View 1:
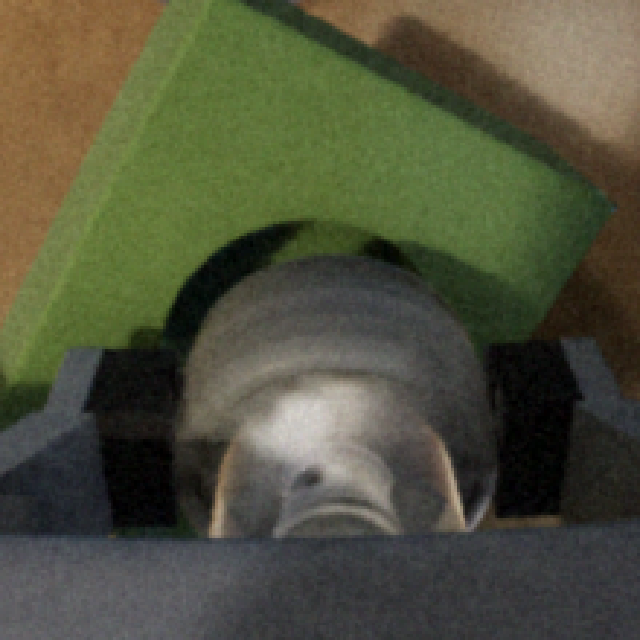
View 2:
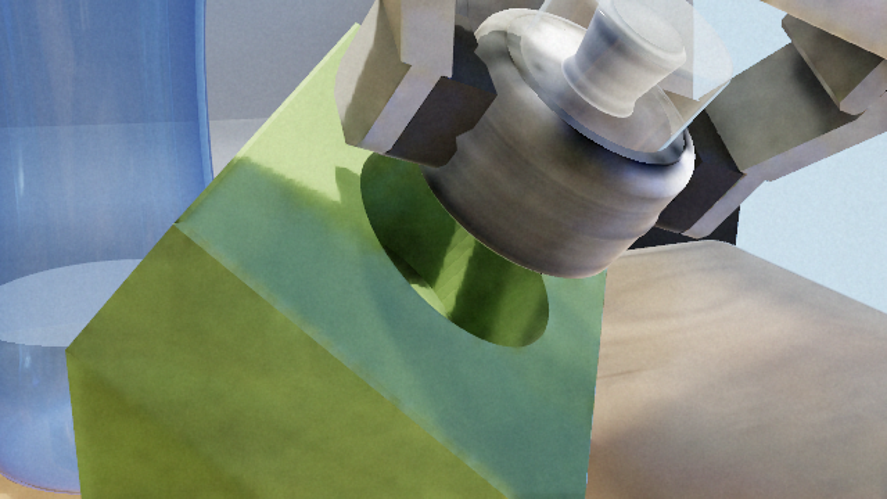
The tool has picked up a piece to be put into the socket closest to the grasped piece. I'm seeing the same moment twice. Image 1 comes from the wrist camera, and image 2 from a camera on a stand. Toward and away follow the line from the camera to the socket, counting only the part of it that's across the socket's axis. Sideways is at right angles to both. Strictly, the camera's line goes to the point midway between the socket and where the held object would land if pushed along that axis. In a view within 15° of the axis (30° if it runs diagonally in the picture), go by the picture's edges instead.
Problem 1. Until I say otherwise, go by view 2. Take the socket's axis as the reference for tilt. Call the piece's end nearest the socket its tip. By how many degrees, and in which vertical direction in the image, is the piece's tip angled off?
8° down
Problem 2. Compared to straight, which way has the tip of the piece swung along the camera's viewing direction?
Away from the camera
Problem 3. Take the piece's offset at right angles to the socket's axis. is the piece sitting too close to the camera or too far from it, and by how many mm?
too far from the camera, 3 mm
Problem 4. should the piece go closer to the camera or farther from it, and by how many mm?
closer to the camera, 3 mm
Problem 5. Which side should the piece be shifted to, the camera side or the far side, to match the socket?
The camera side, 3 mm.
